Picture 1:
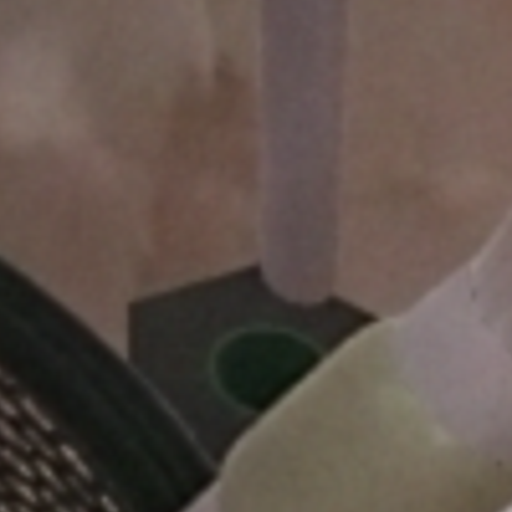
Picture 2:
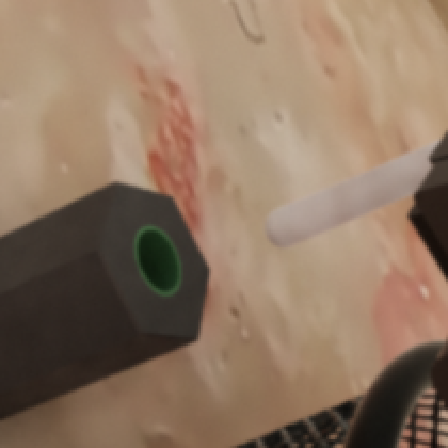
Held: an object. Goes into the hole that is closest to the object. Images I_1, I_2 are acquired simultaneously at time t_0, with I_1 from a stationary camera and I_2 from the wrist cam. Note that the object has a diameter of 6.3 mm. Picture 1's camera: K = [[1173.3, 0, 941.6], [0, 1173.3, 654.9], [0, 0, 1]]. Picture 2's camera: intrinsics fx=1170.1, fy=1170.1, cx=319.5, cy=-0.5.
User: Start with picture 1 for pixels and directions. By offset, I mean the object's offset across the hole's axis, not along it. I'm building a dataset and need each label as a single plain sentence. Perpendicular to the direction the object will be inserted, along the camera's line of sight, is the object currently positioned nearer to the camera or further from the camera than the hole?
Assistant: It is positioned nearer to the camera.

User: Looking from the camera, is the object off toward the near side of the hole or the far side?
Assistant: Near side

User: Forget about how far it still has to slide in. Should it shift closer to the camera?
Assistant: No

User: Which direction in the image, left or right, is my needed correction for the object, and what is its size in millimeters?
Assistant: Left, 2 mm
